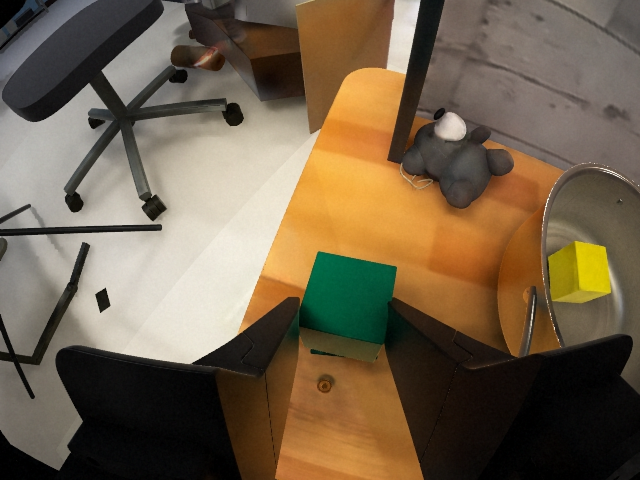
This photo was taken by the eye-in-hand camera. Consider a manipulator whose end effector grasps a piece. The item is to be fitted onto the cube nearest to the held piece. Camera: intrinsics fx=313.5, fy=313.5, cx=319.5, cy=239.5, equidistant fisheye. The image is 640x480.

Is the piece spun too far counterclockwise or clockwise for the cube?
Clockwise
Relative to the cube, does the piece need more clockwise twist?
No.
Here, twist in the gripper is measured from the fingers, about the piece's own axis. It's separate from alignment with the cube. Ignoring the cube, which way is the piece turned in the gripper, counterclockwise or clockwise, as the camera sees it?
It's turned clockwise in the gripper.
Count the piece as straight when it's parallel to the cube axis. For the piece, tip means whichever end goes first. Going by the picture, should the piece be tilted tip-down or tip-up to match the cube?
tip-up
